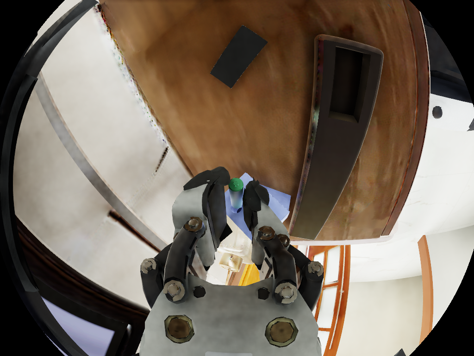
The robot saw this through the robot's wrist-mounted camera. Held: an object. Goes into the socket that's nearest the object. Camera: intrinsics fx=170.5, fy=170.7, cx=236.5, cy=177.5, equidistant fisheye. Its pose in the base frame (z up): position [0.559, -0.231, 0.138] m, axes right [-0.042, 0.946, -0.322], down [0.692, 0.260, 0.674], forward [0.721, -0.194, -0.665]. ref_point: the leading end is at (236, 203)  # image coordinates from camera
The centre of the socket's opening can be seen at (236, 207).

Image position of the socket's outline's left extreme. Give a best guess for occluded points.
(230, 207)
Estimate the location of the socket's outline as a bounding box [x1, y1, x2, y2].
[230, 201, 241, 213]
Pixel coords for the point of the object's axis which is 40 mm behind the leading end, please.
(235, 186)
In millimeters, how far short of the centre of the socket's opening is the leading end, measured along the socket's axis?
Can't tell exactly from this far: roughly 0 to 16 mm. A closer look would settle it.
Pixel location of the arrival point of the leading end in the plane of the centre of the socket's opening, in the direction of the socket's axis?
(237, 204)
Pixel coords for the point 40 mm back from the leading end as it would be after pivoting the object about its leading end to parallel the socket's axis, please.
(223, 190)
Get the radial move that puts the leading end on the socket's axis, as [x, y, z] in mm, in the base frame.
[1.5, -0.4, 2.9]
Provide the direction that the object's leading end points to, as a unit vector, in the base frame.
[0.95, -0.05, -0.32]
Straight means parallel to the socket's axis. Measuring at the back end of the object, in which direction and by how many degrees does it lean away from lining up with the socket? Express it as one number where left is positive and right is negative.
-12°
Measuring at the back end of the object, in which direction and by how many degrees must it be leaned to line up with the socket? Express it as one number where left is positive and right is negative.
+12°
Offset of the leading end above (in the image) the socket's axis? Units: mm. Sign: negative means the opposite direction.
3
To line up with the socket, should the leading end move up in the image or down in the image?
down
